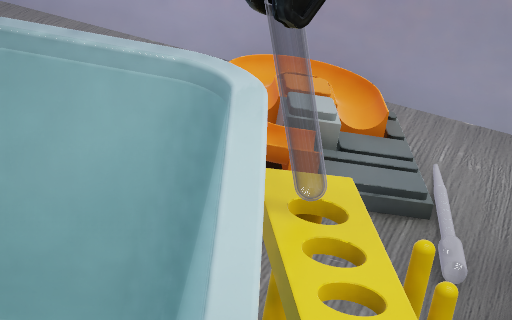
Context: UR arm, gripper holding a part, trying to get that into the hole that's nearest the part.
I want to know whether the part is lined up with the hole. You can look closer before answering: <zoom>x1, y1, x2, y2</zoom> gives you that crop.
<zoom>200, 80, 380, 260</zoom>
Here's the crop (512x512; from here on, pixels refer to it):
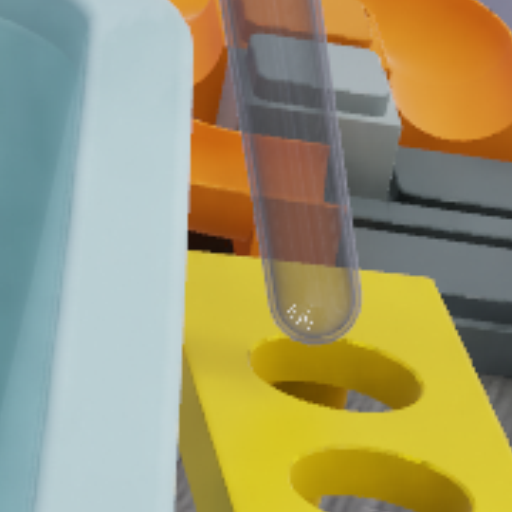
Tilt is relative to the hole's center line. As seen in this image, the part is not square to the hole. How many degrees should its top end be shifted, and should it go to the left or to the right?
18 degrees, to the right
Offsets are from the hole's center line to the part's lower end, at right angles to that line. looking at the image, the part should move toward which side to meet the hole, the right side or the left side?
the right side
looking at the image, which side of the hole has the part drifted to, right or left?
left
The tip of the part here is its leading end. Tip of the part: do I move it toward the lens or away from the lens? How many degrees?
Toward the lens, 8°
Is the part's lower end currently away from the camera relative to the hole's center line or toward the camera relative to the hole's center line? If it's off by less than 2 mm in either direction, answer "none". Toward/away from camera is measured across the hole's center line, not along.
toward
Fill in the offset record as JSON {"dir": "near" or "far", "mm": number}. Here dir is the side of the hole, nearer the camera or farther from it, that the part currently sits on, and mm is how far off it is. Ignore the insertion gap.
{"dir": "near", "mm": 3.4}
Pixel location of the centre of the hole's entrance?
x=336, y=372
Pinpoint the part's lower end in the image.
x=321, y=338
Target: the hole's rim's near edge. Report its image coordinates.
x=329, y=406
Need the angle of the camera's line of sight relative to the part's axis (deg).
61
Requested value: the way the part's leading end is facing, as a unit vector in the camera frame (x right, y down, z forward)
[0.15, 0.88, 0.45]
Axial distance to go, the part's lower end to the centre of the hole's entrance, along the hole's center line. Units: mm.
5.4 mm
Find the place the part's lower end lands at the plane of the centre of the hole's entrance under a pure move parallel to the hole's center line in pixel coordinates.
x=313, y=378
